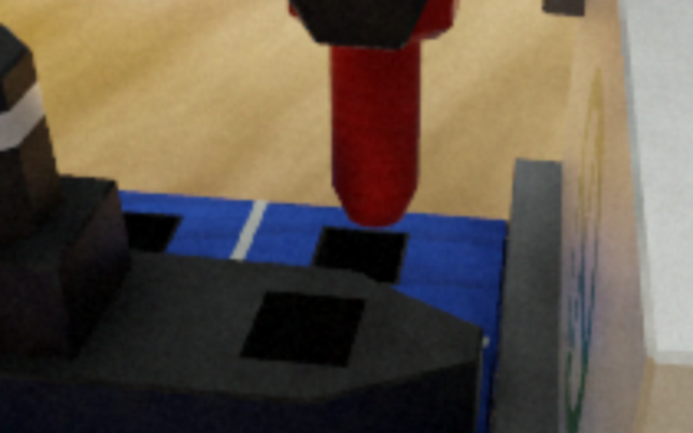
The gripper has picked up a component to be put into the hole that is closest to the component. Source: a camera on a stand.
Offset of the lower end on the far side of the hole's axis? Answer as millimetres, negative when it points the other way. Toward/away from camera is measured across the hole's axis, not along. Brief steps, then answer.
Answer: Lower end at [375, 217], hole at [305, 327]
Gap along the axis ≈ 5.6 mm
Pushed straight in, it lands at [376, 276]
Its miss has a component of 47.7 px away from the camera
Scale that way ≈ 8.39 px/mm
Offset = 47.7 / 8.39 = 5.7 mm
Answer: 5.7
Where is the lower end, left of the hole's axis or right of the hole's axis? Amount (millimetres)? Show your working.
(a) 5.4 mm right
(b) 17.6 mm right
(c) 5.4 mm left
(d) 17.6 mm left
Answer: Lower end at [375, 217], hole at [305, 327]
Gap along the axis ≈ 5.6 mm
Pushed straight in, it lands at [376, 276]
Its miss has a component of 73.2 px right
Scale that way ≈ 13.48 px/mm
Offset = 73.2 / 13.48 = 5.4 mm
Answer: a
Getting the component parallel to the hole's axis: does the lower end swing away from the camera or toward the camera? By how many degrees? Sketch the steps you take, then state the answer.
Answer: If it were straight, the component would be seen about 55° from end-on
It's seen about 63° from end-on
Its tail end leans 63 - 55 = 8° away from the camera, so its lower end points toward the camera
Answer: 8° away
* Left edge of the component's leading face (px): [340, 218]
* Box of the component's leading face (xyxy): [340, 202, 410, 233]
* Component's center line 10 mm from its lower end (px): [375, 93]
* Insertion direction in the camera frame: [-0.09, 0.81, 0.57]
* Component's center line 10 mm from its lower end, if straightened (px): [373, 101]
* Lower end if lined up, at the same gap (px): [301, 267]
